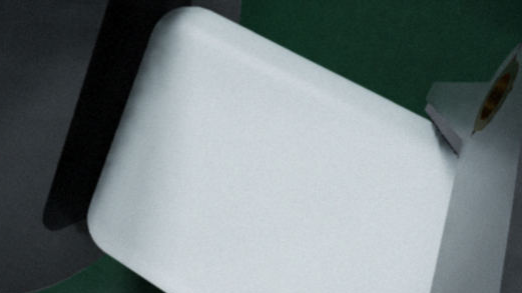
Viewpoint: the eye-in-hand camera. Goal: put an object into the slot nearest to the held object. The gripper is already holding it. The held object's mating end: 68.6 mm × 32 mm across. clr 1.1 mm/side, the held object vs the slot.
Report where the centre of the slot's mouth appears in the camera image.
[122, 105]

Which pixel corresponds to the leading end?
[143, 119]

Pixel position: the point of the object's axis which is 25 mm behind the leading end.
[219, 163]

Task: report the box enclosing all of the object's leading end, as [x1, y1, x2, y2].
[84, 14, 197, 213]

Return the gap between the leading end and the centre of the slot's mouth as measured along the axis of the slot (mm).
2.7

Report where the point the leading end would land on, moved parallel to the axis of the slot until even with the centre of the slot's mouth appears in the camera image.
[135, 114]

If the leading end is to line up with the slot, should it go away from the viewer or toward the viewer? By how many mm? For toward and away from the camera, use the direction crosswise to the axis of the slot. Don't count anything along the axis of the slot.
8.1 mm toward

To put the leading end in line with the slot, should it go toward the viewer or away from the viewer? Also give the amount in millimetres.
8.1 mm toward

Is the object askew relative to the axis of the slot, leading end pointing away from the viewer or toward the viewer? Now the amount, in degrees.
0.4° away

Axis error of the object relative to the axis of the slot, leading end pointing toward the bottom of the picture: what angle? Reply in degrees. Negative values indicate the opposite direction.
-1.1

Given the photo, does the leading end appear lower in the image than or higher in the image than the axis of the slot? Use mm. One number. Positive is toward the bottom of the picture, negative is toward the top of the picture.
+0.5

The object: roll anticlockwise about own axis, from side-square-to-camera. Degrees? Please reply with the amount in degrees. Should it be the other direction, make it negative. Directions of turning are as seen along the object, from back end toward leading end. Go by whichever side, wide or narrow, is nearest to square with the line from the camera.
+19.5
